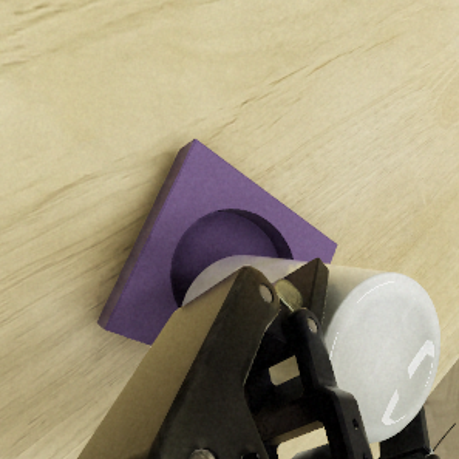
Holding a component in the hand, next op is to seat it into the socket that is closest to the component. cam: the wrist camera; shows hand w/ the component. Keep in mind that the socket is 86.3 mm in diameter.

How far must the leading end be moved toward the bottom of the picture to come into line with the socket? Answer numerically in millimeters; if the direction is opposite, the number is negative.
-26.9
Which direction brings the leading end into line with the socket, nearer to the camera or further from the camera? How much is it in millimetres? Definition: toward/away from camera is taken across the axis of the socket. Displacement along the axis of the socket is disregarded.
5.6 mm nearer
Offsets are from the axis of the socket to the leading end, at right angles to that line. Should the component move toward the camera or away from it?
toward
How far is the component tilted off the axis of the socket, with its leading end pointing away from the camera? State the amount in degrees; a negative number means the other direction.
0
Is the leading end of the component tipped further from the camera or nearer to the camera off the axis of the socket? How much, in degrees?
0°
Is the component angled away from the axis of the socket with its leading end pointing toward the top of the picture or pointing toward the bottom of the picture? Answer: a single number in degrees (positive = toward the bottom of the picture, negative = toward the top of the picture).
0
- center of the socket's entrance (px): (240,278)
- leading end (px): (246,321)
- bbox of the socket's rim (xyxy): [170, 208, 296, 343]
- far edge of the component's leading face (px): (300,329)
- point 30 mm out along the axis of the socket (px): (261,280)
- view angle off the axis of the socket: 24°
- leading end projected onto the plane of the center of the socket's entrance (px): (241,320)
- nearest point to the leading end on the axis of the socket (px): (245,278)
